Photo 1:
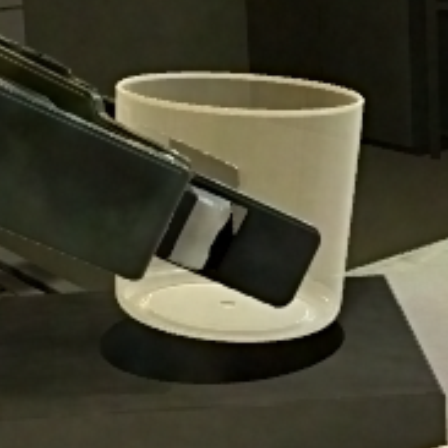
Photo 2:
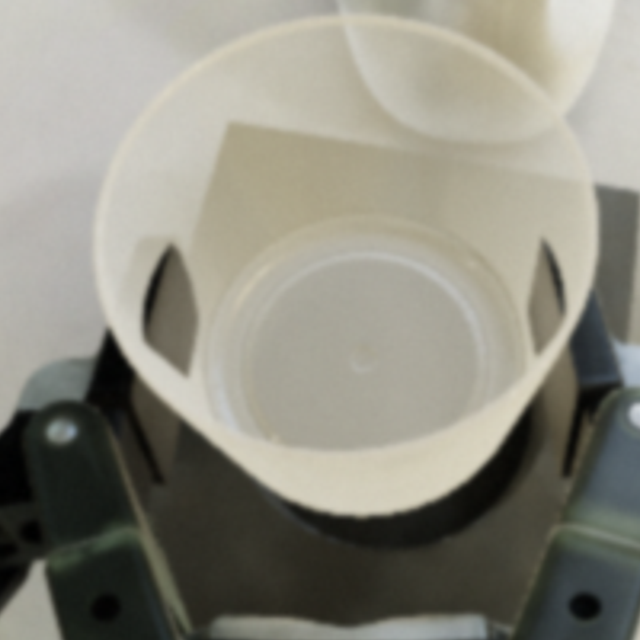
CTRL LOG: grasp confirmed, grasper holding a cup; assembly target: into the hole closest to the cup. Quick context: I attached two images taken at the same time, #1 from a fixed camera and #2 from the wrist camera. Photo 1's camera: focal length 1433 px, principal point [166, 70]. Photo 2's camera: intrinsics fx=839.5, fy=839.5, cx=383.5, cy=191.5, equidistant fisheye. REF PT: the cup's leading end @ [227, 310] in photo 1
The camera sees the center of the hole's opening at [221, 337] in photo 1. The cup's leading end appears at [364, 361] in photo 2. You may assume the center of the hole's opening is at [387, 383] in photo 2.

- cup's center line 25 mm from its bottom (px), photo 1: [232, 219]
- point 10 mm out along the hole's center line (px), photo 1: [219, 301]
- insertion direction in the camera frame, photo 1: [0.06, 0.98, 0.16]
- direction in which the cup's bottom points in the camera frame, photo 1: [-0.05, 0.99, 0.13]
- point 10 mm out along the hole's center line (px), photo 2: [386, 372]
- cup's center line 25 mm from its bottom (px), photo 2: [356, 311]
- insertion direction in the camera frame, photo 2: [0.02, 0.41, 0.91]
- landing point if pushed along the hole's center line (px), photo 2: [365, 368]
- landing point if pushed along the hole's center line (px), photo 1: [228, 330]
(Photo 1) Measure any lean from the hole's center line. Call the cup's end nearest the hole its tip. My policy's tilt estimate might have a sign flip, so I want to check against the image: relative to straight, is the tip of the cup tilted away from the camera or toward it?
The tip is tilted toward the camera.
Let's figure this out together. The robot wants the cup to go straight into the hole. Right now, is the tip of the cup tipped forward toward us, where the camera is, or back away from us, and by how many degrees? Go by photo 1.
Forward toward us, 2 degrees.
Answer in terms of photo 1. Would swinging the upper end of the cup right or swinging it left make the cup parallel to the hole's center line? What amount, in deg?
6° left
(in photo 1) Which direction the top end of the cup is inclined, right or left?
It is inclined to the right.
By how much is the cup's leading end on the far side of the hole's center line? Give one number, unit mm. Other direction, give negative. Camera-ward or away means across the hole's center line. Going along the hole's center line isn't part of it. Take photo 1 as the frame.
4.8
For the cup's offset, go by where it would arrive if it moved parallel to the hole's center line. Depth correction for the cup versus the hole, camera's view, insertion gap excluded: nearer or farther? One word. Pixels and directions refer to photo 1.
nearer
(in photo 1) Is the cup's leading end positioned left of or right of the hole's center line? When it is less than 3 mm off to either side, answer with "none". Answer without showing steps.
none
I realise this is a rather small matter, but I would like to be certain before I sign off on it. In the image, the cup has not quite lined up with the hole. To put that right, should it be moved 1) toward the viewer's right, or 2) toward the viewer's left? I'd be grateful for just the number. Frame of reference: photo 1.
2
